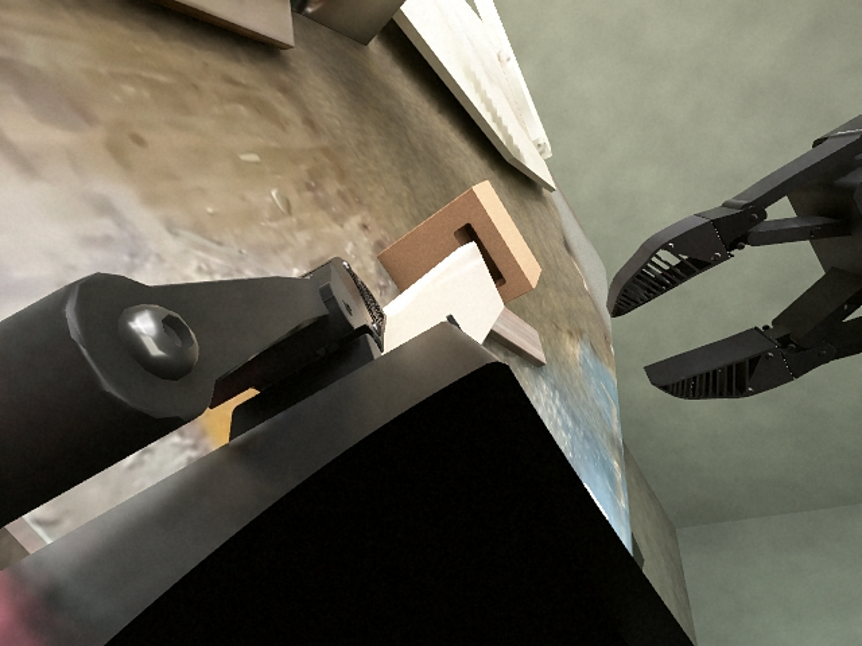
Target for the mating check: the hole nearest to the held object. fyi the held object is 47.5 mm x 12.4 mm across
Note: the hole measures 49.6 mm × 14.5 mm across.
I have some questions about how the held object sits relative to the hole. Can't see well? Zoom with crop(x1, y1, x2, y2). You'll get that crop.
crop(400, 190, 560, 350)
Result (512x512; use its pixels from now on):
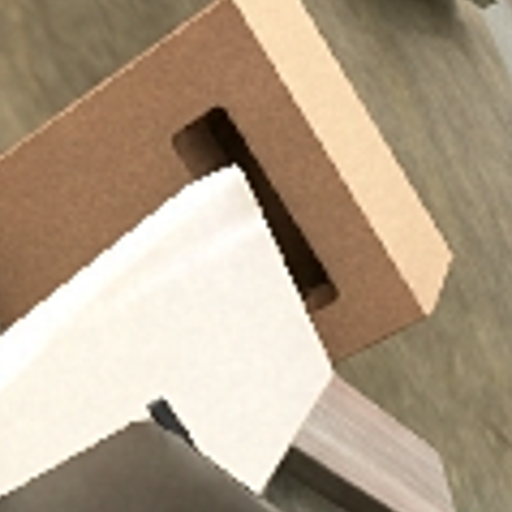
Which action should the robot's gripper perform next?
Tilt the held object's rear end 3° right, pivoting on its leading end. Turn it 8° counterclockwise, as seen from its rear end. Shift the held object 8.0 mm left and 5.7 mm up in the image. Then guide it straight in.
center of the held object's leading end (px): [261, 283]
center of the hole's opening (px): [255, 217]
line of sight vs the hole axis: 21°
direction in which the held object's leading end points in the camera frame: [0.40, -0.43, 0.81]
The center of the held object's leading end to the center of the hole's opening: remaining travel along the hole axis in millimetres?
Unclear at this size: probably 0 to 29 mm. A closer look would settle it.
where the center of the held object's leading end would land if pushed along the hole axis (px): [289, 246]
